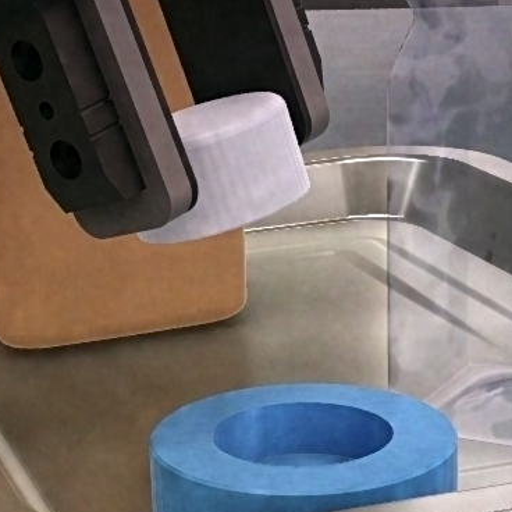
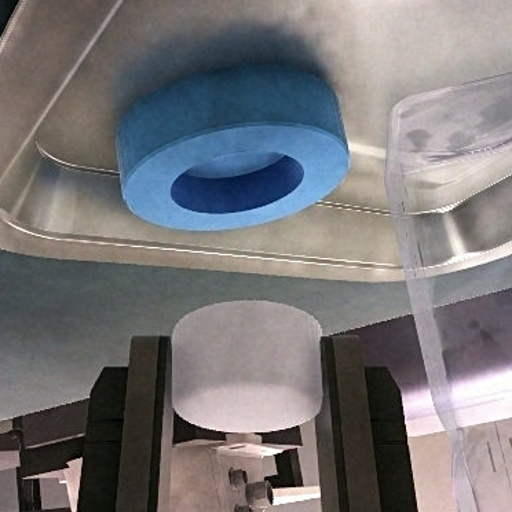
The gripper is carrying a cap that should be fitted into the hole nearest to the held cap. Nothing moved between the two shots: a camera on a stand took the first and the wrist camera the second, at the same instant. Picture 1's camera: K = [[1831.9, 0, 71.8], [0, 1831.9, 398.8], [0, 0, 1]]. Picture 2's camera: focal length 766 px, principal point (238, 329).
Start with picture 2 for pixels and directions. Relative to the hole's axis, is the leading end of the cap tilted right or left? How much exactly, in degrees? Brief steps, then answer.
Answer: Leading end at (247, 334)
10 mm back along its center line: (247, 381)
If it were straight, that would be at (255, 383)
The difference has a component of 6.8 px left
At about 5.2 px/mm, that's 6.8 / 5.2 = 1.3 mm
Its tail end leans asin(1.3 / 10) = 7° that way, so its leading end points right
Final answer: right, 7°

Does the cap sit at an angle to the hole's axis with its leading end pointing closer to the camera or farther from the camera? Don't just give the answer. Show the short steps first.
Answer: If it were straight, the cap would be seen about 76° from end-on
It's seen about 64° from end-on
Its tail end leans 76 - 64 = 12° closer to the camera, so its leading end points farther from the camera
Final answer: farther

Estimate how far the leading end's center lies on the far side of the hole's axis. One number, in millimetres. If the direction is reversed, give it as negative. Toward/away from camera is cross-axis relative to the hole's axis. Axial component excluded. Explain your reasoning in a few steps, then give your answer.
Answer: Picture 2: leading end at (247, 334), hole at (237, 185)
Picture 1: leading end at (223, 211), hole at (301, 433)
Let g be the gap along the axis, d the offset away from picture 2's camera, and s the offset to the right in picture 2
s ≈ -3.1 mm
In picture 2 it looks 28.9 mm out along the axis: 0.9 g + 0.43 d = 28.9
In picture 1 it looks -11.9 mm across the axis (right is positive): 0.84 d + 0.54 s = -11.9
Solving: g = 37.9 mm, d = -12.2 mm
Final answer: -12.2

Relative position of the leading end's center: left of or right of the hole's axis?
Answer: left
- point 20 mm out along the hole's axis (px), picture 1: (299, 319)
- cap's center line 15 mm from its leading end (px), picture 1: (197, 124)
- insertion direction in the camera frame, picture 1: [0.06, 0.94, 0.33]
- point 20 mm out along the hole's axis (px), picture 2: (251, 268)
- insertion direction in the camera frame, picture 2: [-0.15, -0.96, 0.25]
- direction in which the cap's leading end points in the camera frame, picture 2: [-0.01, -0.90, 0.44]
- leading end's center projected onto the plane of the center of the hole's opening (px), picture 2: (219, 162)
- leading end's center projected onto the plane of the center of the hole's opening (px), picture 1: (231, 426)
